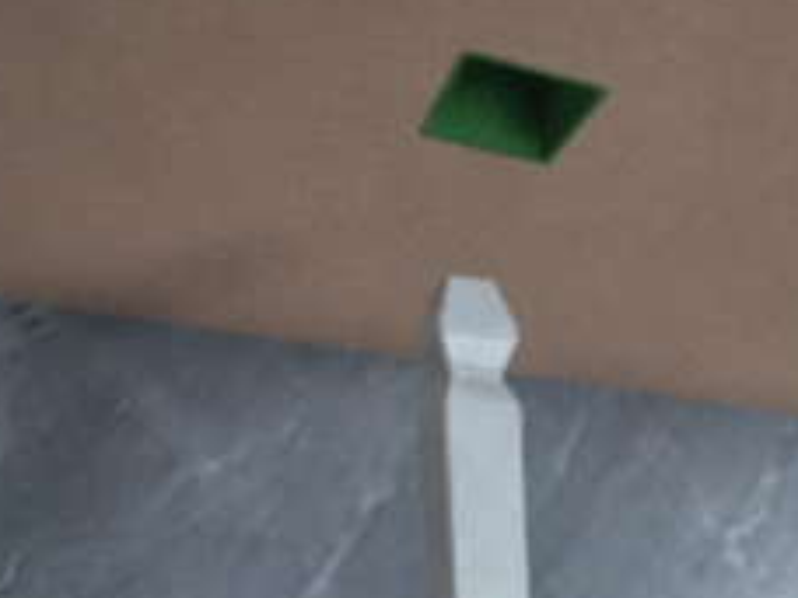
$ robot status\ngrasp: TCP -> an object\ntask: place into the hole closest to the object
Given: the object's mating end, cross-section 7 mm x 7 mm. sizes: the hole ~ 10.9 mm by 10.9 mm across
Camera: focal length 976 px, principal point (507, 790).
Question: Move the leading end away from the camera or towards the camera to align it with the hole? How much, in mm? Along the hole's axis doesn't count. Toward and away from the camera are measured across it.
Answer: 4.8 mm towards
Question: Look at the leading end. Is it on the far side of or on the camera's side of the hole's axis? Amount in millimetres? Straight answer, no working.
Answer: 4.8 mm to the far side
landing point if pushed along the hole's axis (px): (463, 144)
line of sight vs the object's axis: 68°
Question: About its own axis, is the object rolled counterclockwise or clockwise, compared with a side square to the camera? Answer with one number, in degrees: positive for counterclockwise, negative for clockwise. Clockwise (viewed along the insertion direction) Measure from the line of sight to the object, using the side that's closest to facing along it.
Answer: -21
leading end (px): (461, 286)
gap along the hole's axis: 11.5 mm
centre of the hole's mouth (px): (510, 112)
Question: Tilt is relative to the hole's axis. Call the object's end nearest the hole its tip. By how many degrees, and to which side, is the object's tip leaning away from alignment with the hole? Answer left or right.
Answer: 4 degrees, left
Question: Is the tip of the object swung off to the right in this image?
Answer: No.
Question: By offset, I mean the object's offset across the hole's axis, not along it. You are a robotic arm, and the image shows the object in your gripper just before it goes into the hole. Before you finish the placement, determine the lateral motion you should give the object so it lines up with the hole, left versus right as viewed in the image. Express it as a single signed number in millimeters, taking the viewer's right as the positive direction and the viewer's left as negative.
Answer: +3.8 mm
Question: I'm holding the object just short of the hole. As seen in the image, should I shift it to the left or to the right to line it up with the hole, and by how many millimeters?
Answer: To the right, 3.8 mm
